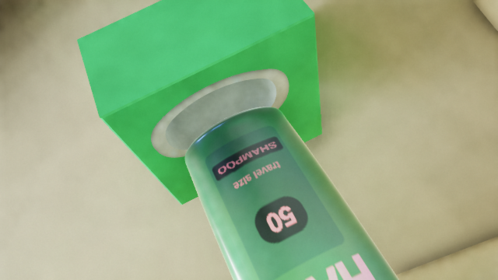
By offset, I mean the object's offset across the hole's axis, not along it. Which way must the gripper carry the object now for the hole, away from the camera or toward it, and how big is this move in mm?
Toward the camera, 5.0 mm.
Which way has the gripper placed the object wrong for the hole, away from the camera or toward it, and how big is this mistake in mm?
Away from the camera, 5.0 mm.
